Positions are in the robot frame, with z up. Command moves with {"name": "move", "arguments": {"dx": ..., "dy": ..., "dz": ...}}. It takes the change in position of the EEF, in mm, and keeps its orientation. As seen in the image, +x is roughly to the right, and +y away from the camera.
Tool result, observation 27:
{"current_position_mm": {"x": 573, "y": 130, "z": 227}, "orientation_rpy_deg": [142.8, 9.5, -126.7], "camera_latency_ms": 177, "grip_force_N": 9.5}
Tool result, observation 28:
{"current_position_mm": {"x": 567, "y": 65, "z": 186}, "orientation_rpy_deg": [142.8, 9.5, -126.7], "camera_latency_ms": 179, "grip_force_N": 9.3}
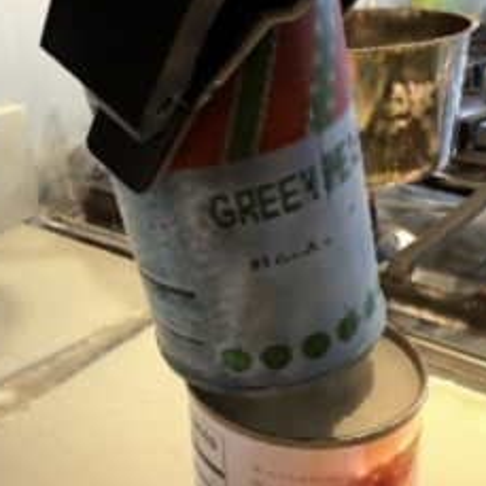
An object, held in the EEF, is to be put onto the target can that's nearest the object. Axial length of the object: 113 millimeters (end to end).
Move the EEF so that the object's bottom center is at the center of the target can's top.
{"name": "move", "arguments": {"dx": 9, "dy": -13, "dz": -8}}
